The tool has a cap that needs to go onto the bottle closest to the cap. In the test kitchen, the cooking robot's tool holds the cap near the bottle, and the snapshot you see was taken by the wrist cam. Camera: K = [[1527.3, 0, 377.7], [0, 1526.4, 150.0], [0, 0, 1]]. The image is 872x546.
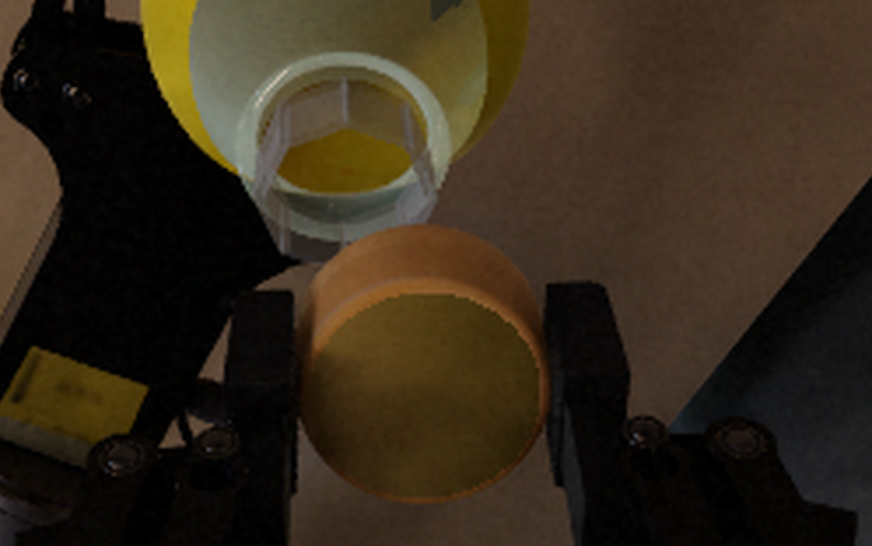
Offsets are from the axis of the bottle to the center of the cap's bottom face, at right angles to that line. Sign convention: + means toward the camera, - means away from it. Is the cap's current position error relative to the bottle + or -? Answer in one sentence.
The error is -.
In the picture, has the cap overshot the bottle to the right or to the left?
It has overshot to the right.
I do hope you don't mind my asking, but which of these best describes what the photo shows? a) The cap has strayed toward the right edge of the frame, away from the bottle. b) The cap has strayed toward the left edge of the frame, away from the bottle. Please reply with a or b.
a
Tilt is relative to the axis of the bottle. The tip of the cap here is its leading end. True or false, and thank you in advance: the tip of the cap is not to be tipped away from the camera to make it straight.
True
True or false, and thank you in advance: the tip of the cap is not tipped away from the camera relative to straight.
False
